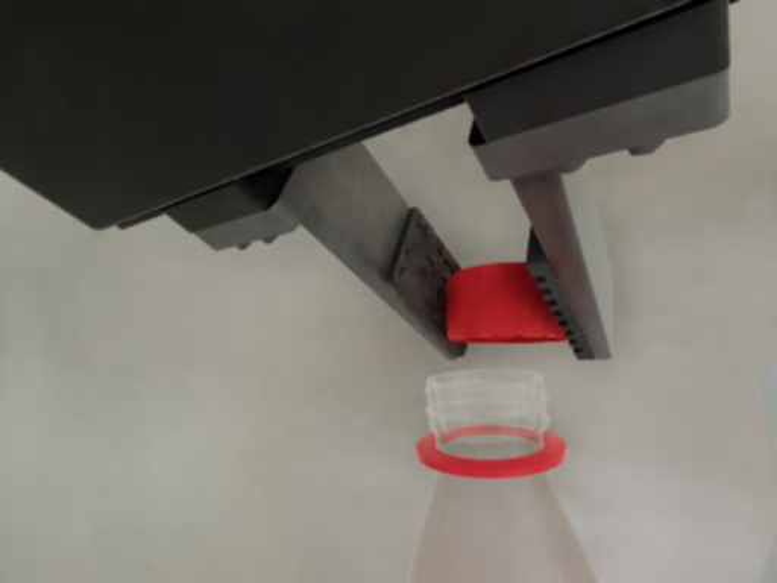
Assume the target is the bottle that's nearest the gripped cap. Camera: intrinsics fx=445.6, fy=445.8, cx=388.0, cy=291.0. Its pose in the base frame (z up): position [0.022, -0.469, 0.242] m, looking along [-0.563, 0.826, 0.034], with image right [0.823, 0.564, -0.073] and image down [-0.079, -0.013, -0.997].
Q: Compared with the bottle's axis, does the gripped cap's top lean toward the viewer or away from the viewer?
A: Away
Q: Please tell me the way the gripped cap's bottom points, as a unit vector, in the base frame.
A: [0.01, -0.16, -0.99]
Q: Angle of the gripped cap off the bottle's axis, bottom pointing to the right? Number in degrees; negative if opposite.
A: -3
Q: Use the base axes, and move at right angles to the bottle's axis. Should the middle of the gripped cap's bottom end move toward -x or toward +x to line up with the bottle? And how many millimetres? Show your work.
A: Move to the right ≈ -6.7 mm, along [0.93, 0.36, 0.00]
Move away from the viewer ≈ -12.2 mm, along [-0.36, 0.93, 0.00]
x: -6.7 × 0.93 + -12.2 × -0.36 = -1.8 mm
Answer: -x, 1.8 mm
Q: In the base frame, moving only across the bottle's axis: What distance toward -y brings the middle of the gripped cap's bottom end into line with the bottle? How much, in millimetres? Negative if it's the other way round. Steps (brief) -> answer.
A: Move to the right ≈ -6.7 mm, along [0.93, 0.36, 0.00]
Move away from the viewer ≈ -12.2 mm, along [-0.36, 0.93, 0.00]
y: -6.7 × 0.36 + -12.2 × 0.93 = -13.8 mm
Answer: 13.8
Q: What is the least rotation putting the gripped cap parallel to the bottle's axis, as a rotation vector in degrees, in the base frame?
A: [9, 1, 0]
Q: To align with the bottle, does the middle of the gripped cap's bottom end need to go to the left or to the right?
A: Left
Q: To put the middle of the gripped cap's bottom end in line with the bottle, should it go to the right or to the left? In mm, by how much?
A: Left, 6.7 mm
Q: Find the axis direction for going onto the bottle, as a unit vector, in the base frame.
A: [0.00, 0.00, -1.00]
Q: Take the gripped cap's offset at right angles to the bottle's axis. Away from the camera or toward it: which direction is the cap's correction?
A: Toward the camera.
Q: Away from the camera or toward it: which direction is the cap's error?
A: Away from the camera.
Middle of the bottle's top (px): (483,377)
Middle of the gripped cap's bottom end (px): (509,339)
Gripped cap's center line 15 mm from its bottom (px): (507,279)
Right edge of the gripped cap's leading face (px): (576,339)
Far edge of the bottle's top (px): (484,368)
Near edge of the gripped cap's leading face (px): (512,335)
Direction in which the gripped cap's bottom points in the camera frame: [-0.01, 0.98, -0.17]
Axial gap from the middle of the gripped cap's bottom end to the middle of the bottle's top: 6.9 mm
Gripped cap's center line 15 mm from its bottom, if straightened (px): (504,278)
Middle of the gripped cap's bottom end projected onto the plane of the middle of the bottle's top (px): (512,368)
